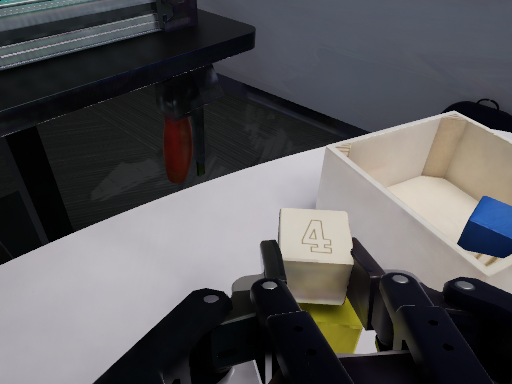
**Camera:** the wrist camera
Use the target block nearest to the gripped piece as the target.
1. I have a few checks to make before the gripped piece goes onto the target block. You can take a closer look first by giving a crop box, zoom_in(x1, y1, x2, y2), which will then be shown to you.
zoom_in(200, 160, 380, 340)
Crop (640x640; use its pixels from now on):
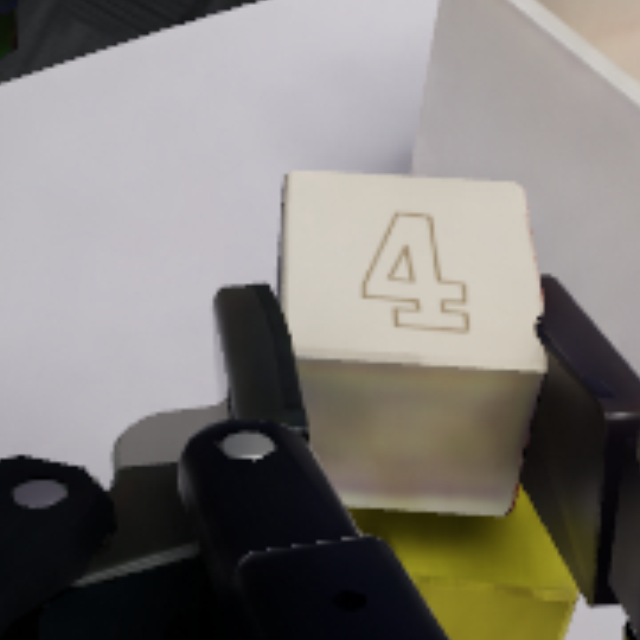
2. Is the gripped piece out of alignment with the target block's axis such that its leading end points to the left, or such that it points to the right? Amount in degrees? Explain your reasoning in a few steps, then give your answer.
Leading end at (385, 413)
20 mm back along its center line: (402, 309)
If it were straight, that would be at (403, 303)
The difference has a component of 0.4 px to the left
At about 8.5 px/mm, that's 0.4 / 8.5 = 0.0 mm
Its upper end leans asin(0.0 / 20) = 0° that way
So: 0°
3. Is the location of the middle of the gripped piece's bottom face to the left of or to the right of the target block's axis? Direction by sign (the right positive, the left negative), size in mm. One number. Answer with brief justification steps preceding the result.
Leading end at (385, 413), target block at (453, 481)
Gap along the axis ≈ 6.6 mm
Pushed straight on, it lands at (380, 446)
Its miss has a component of 78.5 px to the left
Scale that way ≈ 7.87 px/mm
Offset = 78.5 / 7.87 = 10.0 mm
So: -10.0
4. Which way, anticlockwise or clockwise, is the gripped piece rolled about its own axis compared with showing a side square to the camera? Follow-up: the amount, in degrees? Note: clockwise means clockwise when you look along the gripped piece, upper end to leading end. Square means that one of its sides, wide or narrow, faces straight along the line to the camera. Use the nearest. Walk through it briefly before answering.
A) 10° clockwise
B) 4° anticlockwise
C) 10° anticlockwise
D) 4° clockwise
Across its leading end, its midline runs from (270, 407) to (500, 419)
Square to the camera, that would run from (272, 391) to (501, 435)
So it's rolled about 10° anticlockwise
So: C
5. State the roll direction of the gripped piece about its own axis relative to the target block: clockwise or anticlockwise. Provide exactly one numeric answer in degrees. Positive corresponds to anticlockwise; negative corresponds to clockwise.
4
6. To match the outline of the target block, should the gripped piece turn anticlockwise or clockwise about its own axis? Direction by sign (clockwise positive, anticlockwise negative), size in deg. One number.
4
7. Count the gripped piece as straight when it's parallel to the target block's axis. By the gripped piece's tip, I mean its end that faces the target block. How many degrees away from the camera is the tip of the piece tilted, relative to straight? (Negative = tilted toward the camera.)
3°
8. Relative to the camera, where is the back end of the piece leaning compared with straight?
Toward the camera
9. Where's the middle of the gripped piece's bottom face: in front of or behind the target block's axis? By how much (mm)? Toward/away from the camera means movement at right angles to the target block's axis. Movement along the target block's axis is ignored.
2.9 mm behind
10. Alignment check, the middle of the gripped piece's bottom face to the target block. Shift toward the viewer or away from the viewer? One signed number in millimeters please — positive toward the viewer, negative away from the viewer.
2.9
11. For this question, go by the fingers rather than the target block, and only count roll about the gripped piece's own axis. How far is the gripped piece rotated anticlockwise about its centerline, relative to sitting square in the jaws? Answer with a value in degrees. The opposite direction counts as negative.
-7
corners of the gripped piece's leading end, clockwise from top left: (273, 319), (489, 330), (513, 520), (268, 506)
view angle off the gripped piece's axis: 38°
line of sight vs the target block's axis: 39°
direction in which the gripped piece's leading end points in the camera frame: [-0.01, 0.76, 0.65]
